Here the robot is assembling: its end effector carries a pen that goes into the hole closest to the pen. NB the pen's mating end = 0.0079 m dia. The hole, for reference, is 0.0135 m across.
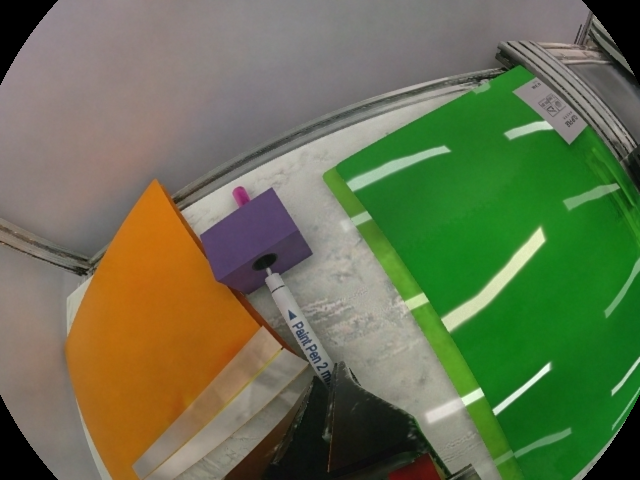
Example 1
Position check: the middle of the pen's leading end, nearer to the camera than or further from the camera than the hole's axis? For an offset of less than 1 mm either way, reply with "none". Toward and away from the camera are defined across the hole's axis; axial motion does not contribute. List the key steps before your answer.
Leading end at (267, 268), hole at (265, 262)
Gap along the axis ≈ 3.6 mm
Pushed straight in, it lands at (264, 262)
Its miss has a component of 0.1 px nearer to the camera
Scale that way ≈ 0.82 px/mm
Offset = 0.1 / 0.82 = 0.1 mm
Answer: none

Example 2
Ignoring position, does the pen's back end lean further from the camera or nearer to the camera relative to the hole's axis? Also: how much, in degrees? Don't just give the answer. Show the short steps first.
If it were straight, the pen would be seen about 65° from end-on
It's seen about 70° from end-on
Its back end leans 70 - 65 = 5° further from the camera, so its leading end points nearer to the camera
Answer: Further, 5°

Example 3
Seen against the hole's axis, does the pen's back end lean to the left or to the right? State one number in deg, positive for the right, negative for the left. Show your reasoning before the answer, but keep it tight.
Leading end at (267, 268)
50 mm back along its center line: (314, 352)
If it were straight, that would be at (314, 352)
The difference has a component of 0.3 px to the right
At about 2.08 px/mm, that's 0.3 / 2.08 = 0.1 mm
Its back end leans asin(0.1 / 50) = 0° that way
Answer: 0

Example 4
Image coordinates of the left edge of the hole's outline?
(254, 268)

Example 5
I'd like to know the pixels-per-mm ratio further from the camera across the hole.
0.8

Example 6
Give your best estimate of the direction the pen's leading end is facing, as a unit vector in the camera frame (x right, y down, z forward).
[-0.51, -0.79, 0.34]

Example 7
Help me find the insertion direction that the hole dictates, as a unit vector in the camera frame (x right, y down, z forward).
[-0.51, -0.76, 0.41]

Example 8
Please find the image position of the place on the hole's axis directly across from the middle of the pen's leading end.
(268, 267)
